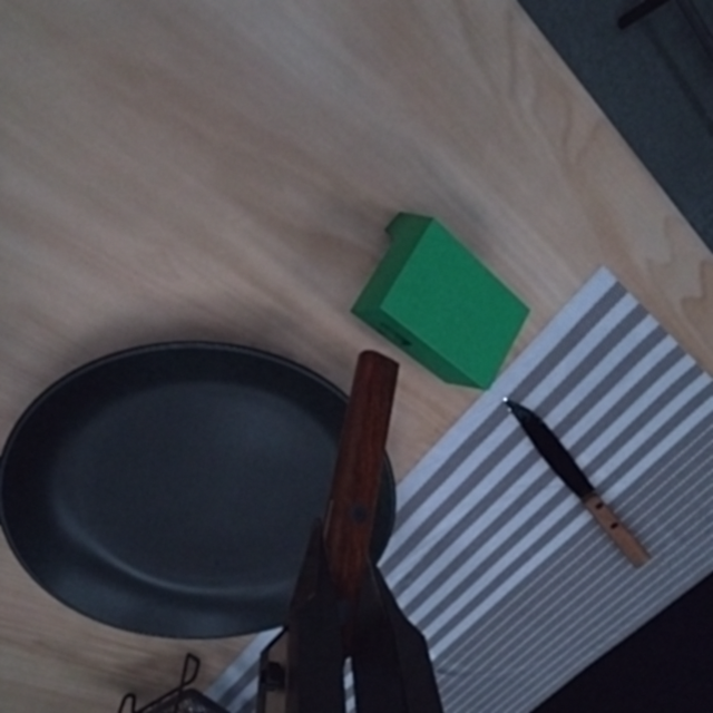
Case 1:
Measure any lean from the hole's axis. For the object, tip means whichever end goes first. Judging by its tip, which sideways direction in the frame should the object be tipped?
Right
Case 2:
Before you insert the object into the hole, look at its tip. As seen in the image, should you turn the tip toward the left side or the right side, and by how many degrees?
The right side, 16 degrees
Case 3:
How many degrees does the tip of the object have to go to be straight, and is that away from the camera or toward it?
23°, toward the camera
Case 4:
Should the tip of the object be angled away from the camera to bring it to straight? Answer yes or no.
no
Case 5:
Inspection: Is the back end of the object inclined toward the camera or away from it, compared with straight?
The back end is inclined 23° toward the camera.
